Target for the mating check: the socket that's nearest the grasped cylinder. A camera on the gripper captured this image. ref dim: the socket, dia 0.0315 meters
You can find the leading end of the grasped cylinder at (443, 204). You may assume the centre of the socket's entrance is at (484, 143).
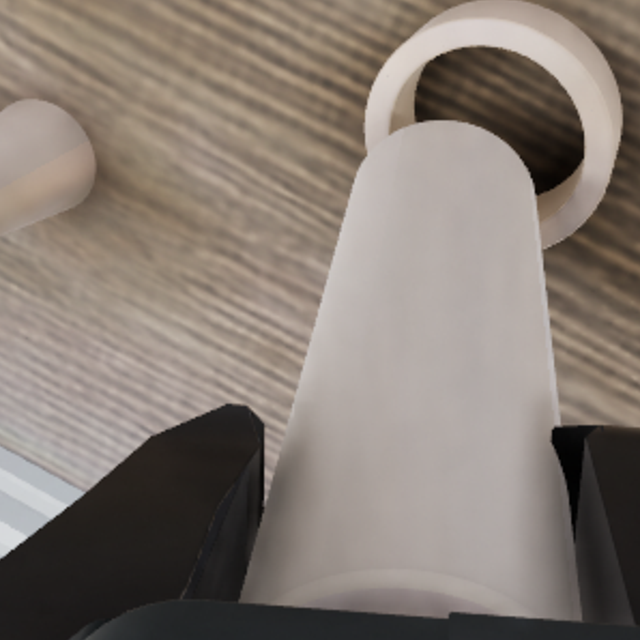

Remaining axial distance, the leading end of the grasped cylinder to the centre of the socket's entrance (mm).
5 mm

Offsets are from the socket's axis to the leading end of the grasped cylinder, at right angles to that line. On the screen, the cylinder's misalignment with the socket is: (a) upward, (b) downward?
(b) downward

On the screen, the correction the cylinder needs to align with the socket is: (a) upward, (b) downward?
(a) upward

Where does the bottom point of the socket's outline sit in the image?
(482, 234)

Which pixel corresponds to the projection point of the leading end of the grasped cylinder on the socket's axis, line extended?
(477, 154)

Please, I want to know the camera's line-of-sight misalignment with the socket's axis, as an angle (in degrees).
23

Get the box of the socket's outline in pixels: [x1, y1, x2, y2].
[389, 47, 584, 233]

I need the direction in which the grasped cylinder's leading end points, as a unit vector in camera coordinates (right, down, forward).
[0.05, -0.36, 0.93]

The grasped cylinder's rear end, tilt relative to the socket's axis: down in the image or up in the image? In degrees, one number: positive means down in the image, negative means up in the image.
3

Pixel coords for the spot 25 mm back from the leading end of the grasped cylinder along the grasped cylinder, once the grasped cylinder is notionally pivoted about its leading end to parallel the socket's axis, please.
(398, 276)

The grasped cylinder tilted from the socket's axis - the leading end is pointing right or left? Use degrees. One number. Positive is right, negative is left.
-12

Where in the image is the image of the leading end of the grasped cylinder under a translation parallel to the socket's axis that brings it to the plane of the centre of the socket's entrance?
(451, 191)
